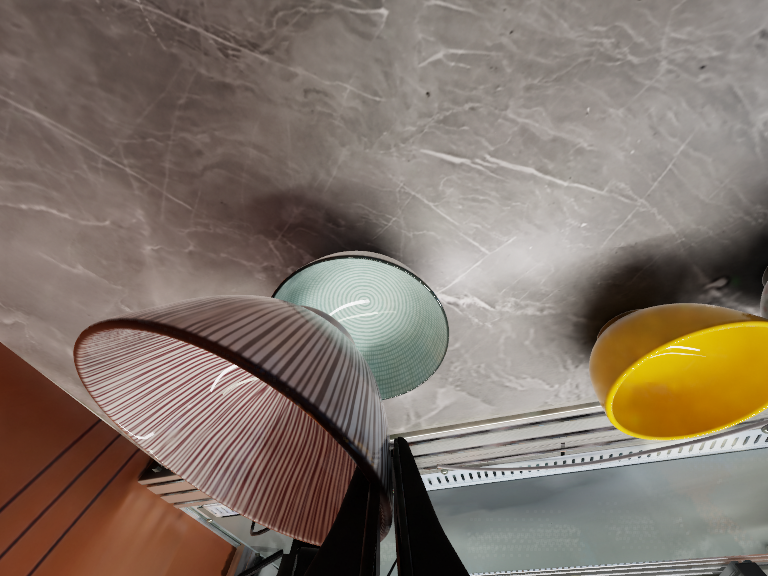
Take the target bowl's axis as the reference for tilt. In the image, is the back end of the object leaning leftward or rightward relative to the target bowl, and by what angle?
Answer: Leftward, 14°

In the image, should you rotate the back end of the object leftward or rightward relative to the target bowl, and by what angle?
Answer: Rightward, 14°

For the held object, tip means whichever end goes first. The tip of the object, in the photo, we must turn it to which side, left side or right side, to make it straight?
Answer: left

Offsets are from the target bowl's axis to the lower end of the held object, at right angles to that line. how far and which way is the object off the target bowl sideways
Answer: 23.2 mm left

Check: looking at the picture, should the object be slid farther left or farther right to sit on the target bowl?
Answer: Farther right

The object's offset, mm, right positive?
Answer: -23.2 mm

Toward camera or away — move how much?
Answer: 7.3 mm away from the camera.

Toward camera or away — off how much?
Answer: 7.3 mm toward the camera.

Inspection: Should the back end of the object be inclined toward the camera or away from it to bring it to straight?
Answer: The back end should be inclined 6° toward the camera.
